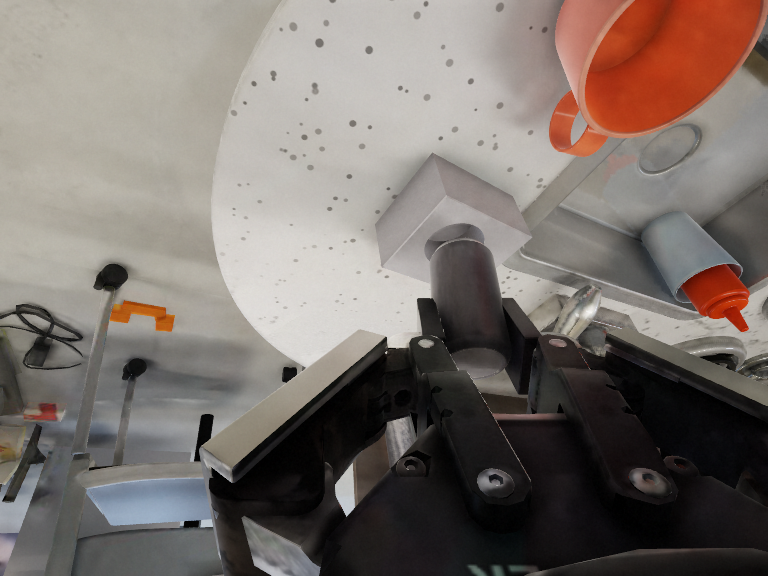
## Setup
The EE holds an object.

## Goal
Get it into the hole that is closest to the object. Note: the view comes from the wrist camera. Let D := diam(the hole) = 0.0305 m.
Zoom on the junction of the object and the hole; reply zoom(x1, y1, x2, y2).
zoom(250, 120, 590, 460)
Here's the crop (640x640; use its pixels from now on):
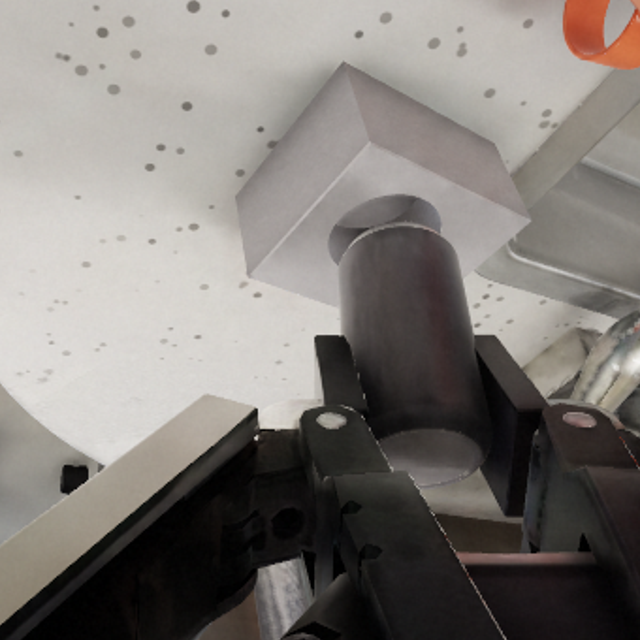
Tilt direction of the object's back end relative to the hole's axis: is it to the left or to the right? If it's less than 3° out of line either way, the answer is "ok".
Left
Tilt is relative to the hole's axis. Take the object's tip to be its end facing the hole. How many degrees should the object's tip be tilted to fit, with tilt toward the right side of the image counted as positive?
-7.1°
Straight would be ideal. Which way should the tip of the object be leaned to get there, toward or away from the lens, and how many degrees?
Toward the lens, 5.7°
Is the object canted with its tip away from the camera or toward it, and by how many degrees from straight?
Tip away from the camera, 5.7°
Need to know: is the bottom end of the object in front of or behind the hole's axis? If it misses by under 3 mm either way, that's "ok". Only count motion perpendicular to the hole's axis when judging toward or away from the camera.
In front
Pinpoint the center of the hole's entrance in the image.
x=384, y=237
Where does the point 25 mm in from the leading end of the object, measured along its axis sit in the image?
x=406, y=341
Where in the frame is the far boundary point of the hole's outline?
x=395, y=271
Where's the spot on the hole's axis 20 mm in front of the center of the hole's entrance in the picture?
x=402, y=294
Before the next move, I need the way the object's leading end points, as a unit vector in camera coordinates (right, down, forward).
[0.03, -0.75, 0.66]
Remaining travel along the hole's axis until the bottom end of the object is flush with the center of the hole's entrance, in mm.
20.8 mm
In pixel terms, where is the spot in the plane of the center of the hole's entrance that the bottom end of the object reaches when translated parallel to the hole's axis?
x=376, y=198
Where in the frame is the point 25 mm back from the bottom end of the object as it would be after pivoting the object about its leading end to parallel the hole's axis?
x=422, y=344
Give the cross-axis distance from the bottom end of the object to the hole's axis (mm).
15.0
